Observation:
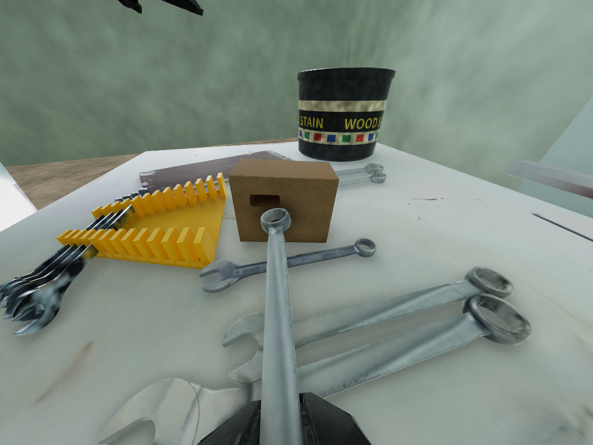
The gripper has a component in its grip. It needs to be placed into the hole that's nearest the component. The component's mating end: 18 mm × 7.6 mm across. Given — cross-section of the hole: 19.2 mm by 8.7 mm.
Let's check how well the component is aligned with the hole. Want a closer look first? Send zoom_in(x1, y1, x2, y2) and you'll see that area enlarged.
zoom_in(180, 150, 320, 290)
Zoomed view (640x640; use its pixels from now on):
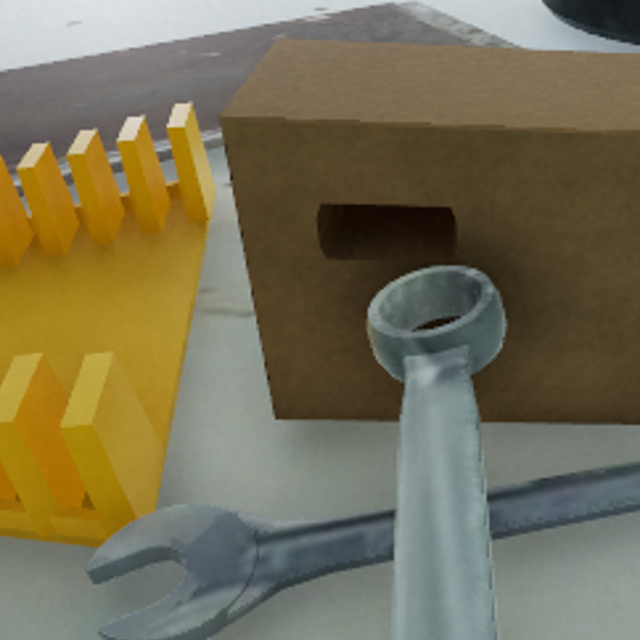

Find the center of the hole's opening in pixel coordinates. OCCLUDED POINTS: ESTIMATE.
[387, 233]

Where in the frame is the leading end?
[436, 287]

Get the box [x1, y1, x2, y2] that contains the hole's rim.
[314, 202, 456, 262]

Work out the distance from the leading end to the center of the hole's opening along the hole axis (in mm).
3.0 mm

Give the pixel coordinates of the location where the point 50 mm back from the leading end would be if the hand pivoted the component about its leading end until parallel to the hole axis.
[403, 586]

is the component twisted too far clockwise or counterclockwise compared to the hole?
counterclockwise

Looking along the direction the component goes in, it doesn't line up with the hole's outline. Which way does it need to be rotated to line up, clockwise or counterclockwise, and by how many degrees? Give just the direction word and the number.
clockwise 12

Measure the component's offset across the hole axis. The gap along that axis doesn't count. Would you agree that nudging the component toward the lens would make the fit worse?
No

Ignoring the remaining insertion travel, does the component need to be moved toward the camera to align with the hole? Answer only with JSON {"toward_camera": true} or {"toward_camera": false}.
{"toward_camera": true}

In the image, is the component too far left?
No

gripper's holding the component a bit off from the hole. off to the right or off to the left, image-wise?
to the right

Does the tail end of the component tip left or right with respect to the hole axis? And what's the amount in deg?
right, 4°

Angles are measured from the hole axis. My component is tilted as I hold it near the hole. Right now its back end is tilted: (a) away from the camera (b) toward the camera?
b
